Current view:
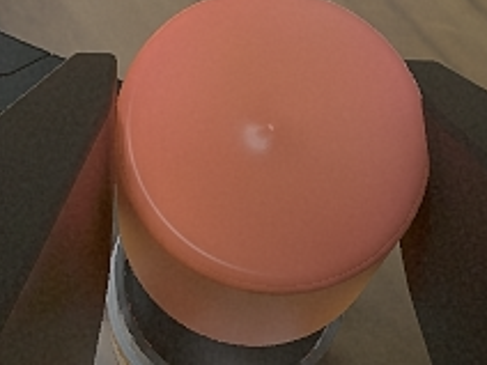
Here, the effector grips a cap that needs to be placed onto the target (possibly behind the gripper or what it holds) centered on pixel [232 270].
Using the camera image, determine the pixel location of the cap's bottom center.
[250, 206]
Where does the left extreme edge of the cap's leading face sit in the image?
[117, 206]
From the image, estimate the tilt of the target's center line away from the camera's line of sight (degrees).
8
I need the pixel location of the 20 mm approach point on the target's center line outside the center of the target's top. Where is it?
[252, 243]
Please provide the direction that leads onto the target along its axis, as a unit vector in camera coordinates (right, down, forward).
[-0.04, 0.40, 0.91]
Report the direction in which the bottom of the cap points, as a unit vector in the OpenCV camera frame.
[-0.01, 0.49, 0.87]
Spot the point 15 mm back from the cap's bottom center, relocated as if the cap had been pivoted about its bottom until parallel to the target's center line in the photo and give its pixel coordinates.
[267, 178]
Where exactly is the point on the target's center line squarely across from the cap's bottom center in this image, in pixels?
[236, 265]
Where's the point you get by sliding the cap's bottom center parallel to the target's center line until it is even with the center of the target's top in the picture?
[246, 213]
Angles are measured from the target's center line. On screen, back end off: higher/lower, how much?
Higher, 6°
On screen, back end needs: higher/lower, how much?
Lower, 6°
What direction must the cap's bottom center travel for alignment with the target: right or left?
left
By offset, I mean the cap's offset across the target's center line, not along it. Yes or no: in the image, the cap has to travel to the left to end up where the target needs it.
Yes
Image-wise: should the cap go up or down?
Down
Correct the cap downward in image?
Yes
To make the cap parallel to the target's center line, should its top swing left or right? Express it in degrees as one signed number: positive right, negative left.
1
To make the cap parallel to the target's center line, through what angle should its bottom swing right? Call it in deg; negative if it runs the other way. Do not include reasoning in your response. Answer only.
-1
